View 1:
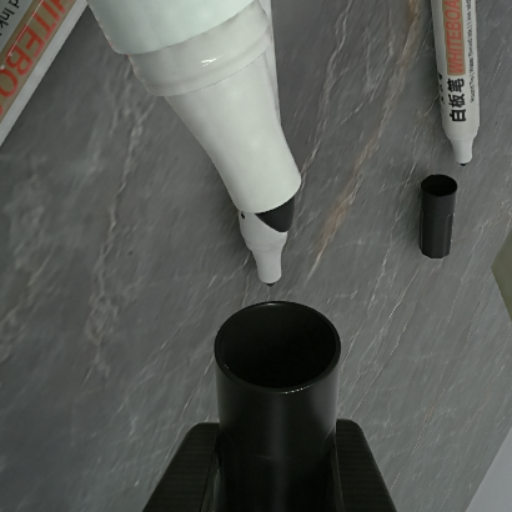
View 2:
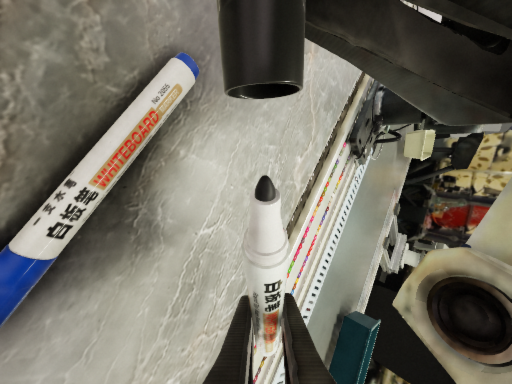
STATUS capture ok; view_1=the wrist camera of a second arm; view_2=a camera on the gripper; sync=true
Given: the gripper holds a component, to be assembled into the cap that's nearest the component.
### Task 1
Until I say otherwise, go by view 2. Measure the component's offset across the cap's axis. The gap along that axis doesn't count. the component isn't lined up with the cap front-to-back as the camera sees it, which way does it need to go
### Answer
back, away from the camera
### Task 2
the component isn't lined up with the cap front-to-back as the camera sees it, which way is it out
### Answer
forward, toward the camera
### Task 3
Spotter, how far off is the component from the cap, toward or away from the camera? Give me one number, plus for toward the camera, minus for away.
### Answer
+1 mm
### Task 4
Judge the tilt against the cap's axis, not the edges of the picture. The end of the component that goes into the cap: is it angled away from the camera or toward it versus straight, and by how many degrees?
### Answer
Toward the camera, 21°
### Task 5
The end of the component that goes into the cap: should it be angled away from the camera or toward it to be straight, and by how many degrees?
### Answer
Away from the camera, 21°
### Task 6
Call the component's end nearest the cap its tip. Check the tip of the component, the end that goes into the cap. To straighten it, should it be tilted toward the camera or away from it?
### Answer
Away from it
